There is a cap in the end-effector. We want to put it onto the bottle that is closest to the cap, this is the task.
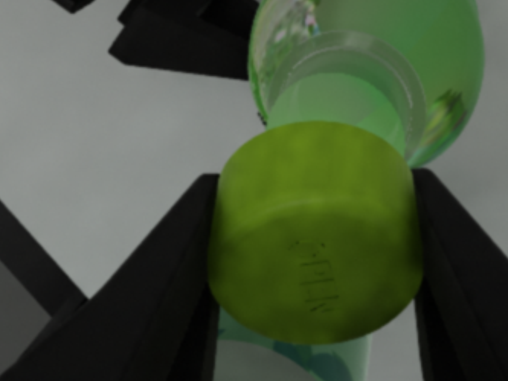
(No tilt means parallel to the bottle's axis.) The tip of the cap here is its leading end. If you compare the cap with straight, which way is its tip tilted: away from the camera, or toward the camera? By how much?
Toward the camera, 16.9 degrees
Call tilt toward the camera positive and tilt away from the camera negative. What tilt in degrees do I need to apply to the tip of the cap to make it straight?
-16.9°
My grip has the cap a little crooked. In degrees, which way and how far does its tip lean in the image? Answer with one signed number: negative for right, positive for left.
14.6°
